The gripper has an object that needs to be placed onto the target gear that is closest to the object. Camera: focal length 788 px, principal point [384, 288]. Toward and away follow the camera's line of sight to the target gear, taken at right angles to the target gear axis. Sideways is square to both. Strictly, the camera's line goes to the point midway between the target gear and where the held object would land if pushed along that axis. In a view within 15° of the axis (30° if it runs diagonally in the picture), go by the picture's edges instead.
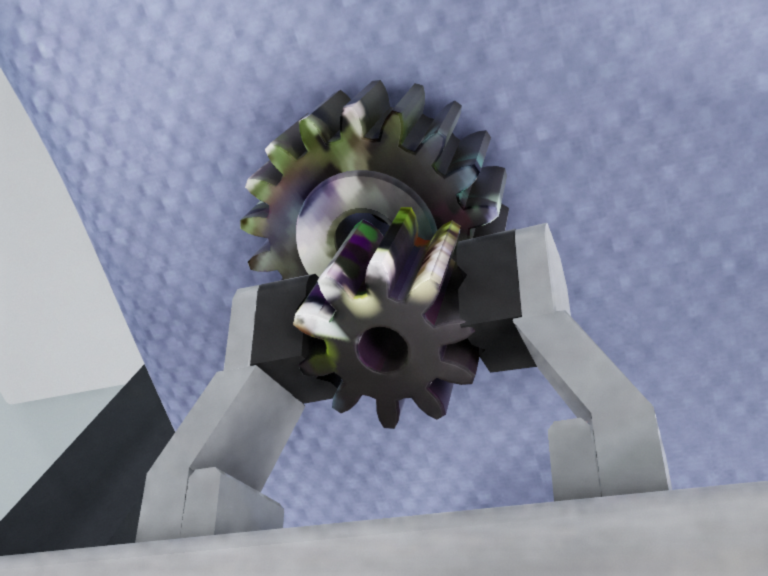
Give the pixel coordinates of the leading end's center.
[411, 283]
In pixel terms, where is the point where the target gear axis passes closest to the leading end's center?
[361, 249]
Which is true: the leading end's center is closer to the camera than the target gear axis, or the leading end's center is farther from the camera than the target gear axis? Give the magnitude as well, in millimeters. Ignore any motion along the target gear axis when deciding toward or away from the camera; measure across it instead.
1.7 mm farther
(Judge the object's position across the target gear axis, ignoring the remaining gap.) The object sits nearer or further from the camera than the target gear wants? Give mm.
Further, 1.7 mm.
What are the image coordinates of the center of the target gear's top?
[364, 244]
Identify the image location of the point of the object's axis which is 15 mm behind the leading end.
[395, 320]
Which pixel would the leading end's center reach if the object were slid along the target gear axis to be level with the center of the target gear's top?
[413, 277]
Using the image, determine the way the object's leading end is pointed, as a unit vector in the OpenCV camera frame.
[0.21, -0.42, 0.88]
